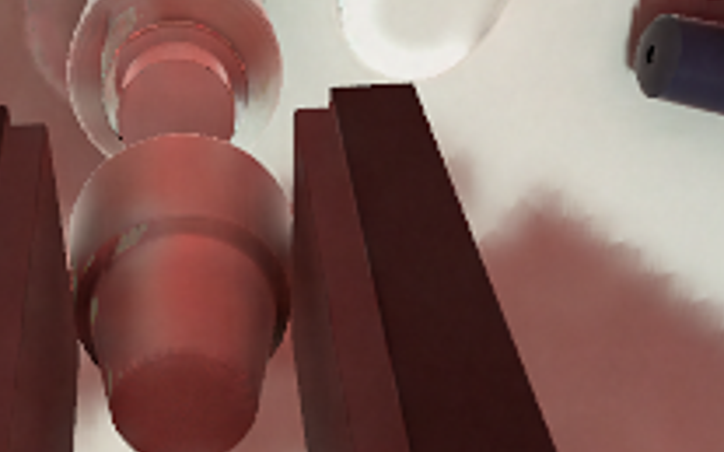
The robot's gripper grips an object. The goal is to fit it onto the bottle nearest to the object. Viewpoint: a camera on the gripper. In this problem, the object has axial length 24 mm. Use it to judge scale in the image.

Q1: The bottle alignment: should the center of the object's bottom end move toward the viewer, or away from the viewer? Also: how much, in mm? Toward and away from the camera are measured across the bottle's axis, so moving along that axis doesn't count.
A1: toward, 0.3 mm
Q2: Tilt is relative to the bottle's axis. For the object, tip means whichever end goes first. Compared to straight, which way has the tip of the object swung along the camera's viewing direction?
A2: Toward the camera
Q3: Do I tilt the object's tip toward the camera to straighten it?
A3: No.
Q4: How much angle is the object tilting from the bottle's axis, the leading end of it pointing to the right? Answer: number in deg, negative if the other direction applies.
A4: 0
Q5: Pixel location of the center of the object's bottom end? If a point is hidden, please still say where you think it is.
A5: (181, 232)
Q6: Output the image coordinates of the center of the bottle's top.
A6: (176, 117)
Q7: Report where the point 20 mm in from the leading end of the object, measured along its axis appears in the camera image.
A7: (183, 373)
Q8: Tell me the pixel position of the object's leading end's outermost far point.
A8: (183, 328)
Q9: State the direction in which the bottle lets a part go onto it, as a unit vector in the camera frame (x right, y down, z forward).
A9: [-0.07, -0.18, 0.98]
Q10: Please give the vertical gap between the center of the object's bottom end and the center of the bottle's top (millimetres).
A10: 35.2 mm
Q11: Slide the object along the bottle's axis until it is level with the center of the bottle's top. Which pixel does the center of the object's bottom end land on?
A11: (179, 120)
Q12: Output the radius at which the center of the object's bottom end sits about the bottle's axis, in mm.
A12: 0.4 mm
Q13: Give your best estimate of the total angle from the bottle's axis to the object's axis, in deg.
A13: 8°
